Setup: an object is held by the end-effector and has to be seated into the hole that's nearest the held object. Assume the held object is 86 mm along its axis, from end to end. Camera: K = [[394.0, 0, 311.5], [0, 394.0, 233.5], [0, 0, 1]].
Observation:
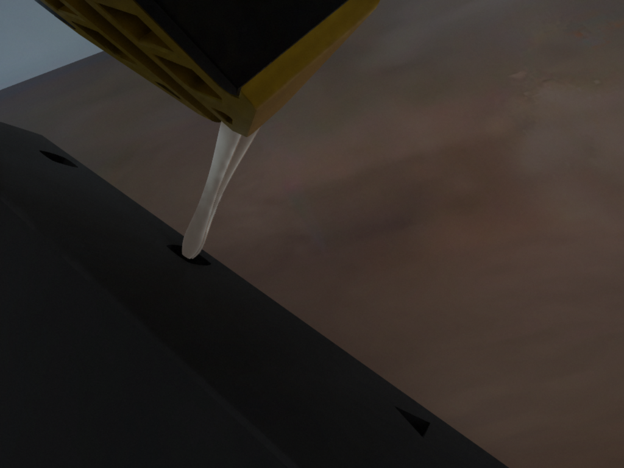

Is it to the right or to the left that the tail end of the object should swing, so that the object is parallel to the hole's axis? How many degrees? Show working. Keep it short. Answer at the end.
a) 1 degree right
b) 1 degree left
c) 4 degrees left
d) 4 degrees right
Leading end at (187, 256)
30 mm back along its center line: (230, 150)
If it were straight, that would be at (237, 153)
The difference has a component of 7.9 px to the left
At about 4.08 px/mm, that's 7.9 / 4.08 = 1.9 mm
Its tail end leans asin(1.9 / 30) = 4° that way, so its leading end points to the right
So: d
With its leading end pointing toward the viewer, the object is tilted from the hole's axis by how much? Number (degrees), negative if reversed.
-2
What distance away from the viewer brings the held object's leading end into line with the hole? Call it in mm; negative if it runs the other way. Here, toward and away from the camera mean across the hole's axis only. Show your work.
Leading end at (187, 256), hole at (189, 254)
Gap along the axis ≈ 0.2 mm
Pushed straight in, it lands at (187, 256)
Its miss has a component of 2.5 px toward the viewer
Scale that way ≈ 1.1 px/mm
Offset = 2.5 / 1.1 = 2.3 mm
So: 2.3
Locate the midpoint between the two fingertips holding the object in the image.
(248, 114)
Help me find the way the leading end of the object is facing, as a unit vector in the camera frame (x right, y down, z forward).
[-0.41, 0.90, 0.16]
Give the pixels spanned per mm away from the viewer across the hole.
1.1
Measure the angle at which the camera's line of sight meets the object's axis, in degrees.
71 degrees
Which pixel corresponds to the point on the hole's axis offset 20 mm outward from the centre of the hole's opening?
(221, 188)
